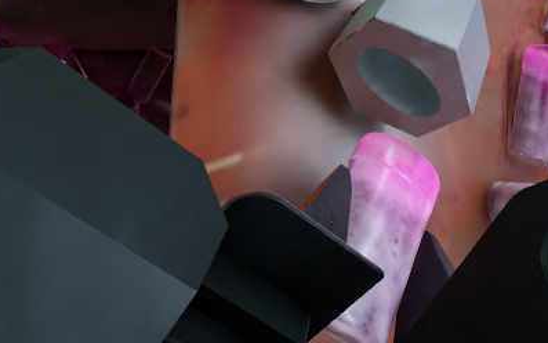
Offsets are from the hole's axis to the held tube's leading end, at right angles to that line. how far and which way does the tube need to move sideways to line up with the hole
13 mm left
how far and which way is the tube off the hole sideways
13 mm right
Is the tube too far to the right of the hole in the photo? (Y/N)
Y
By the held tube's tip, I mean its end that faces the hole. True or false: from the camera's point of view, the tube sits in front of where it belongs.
False
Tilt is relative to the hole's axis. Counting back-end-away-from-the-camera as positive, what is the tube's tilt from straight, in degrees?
3 degrees
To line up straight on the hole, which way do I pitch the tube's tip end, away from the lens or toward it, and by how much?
Away from the lens, 3°
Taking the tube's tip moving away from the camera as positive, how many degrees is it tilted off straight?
-3°
